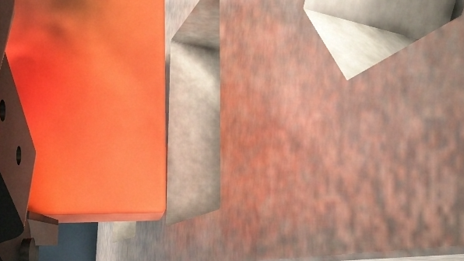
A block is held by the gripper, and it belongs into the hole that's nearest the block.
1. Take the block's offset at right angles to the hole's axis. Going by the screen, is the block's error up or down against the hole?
The error is down on the screen.
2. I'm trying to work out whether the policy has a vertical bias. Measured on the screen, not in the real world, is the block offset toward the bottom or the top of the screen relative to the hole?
Bottom
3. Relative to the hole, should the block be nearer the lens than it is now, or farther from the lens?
Nearer
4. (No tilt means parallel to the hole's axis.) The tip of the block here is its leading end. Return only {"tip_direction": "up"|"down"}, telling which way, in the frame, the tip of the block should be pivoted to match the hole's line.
{"tip_direction": "down"}
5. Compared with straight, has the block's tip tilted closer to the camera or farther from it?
Closer to the camera.
